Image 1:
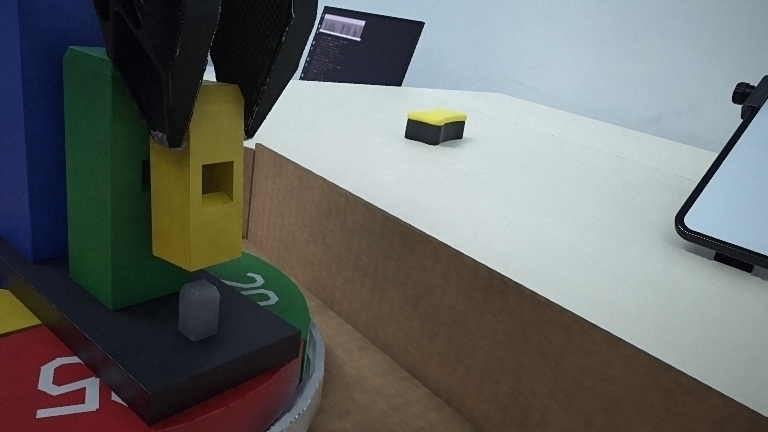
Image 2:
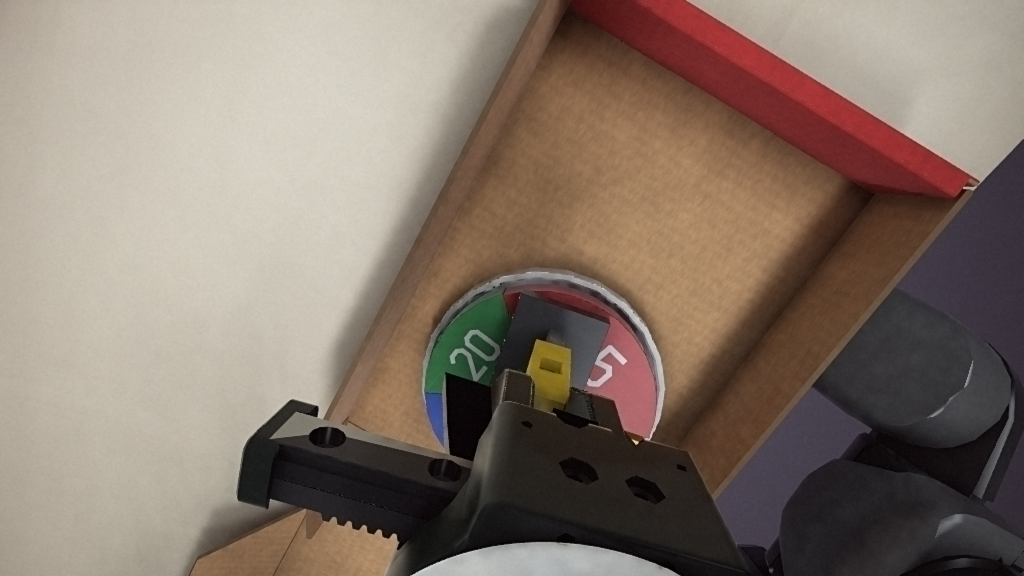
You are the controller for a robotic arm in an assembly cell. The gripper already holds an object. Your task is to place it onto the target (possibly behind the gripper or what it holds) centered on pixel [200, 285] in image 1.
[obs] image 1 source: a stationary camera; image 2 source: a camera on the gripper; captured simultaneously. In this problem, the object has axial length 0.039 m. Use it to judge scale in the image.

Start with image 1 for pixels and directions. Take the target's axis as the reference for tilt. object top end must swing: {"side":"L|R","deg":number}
{"side":"R","deg":3}

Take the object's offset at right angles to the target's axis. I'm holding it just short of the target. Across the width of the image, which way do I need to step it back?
To the right.

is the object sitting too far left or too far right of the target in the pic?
too far left

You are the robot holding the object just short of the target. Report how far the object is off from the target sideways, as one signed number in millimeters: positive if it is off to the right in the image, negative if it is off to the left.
-0.8 mm

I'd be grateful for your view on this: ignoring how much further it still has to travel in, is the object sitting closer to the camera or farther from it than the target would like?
farther

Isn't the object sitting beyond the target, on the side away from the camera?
Yes

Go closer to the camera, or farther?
Closer.

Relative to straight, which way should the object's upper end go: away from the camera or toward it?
Its upper end should go toward the camera.

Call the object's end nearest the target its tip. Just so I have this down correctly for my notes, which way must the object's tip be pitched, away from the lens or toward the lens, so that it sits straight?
Away

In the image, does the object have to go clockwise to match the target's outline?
Yes.
